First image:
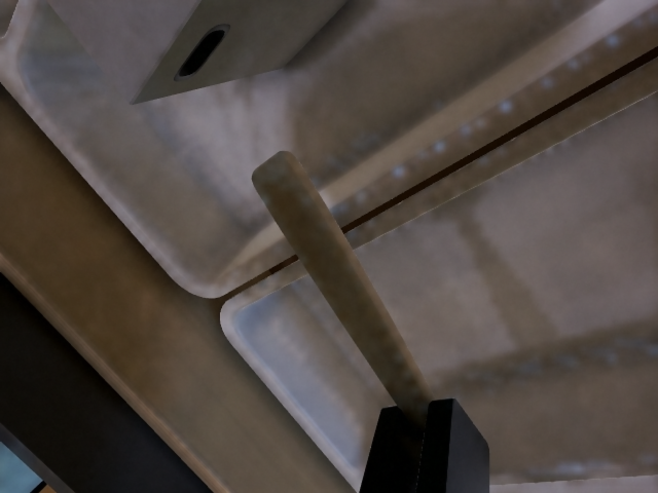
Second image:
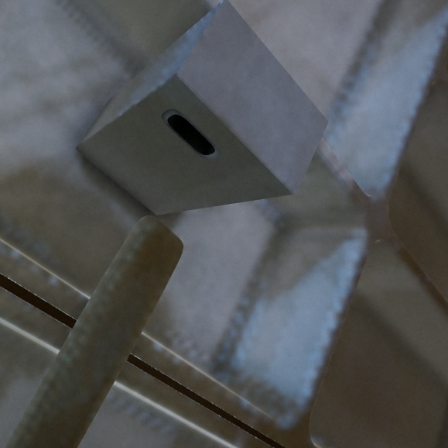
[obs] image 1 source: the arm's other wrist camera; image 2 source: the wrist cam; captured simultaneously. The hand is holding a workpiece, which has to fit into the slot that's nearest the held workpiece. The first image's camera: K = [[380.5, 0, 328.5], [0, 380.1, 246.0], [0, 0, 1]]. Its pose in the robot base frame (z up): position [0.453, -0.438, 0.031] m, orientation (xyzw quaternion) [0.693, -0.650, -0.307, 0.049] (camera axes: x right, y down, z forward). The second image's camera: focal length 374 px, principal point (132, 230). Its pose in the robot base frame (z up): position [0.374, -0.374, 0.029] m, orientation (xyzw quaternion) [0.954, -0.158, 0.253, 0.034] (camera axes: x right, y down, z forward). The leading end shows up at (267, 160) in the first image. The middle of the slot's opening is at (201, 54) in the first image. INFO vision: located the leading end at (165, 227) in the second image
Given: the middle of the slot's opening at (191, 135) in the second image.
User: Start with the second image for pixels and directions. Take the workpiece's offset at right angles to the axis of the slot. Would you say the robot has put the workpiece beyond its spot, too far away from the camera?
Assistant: No
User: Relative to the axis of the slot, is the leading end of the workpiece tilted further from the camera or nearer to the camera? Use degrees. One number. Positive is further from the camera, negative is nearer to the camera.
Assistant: 5
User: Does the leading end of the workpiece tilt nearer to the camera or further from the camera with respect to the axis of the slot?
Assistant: further
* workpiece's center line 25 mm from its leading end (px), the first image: (319, 245)
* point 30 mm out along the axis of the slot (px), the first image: (273, 152)
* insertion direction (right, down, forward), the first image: [-0.58, -0.79, -0.19]
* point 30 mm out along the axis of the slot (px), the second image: (142, 218)
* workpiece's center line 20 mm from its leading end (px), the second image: (127, 295)
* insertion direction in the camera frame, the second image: [0.49, -0.82, 0.29]
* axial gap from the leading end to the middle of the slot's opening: 31 mm
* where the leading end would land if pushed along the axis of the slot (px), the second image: (217, 135)
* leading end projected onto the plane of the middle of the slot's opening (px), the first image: (184, 48)
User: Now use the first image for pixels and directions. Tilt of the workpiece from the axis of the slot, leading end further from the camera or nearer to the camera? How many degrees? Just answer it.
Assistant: 2 degrees further
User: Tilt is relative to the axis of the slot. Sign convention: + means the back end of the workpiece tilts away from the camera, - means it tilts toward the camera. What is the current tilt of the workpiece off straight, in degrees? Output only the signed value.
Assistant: -2
